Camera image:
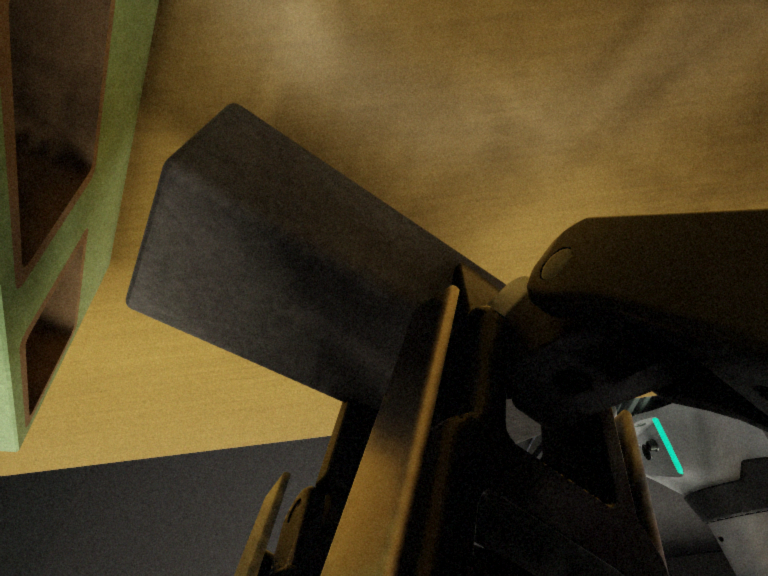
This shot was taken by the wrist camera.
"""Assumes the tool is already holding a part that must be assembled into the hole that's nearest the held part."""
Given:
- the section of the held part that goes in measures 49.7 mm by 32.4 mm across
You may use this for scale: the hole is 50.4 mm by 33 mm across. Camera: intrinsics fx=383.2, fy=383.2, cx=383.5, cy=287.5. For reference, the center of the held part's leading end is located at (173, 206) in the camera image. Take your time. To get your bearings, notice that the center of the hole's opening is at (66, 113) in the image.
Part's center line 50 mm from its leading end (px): (350, 300)
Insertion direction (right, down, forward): [-0.83, -0.29, -0.48]
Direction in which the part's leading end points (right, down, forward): [-0.82, -0.46, -0.34]
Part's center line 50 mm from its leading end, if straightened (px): (354, 271)
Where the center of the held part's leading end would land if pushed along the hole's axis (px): (80, 172)
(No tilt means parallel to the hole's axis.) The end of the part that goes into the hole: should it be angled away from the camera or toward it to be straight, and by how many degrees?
Toward the camera, 9°
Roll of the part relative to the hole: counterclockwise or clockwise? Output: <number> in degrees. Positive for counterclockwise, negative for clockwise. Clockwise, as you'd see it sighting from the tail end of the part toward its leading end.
0
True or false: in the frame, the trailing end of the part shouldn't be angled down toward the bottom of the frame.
True
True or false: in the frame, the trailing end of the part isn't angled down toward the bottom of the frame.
False
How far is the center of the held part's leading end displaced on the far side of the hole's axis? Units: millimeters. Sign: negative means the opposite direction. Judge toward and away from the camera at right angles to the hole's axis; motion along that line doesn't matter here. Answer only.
20.1
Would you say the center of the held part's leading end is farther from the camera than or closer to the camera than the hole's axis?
Farther
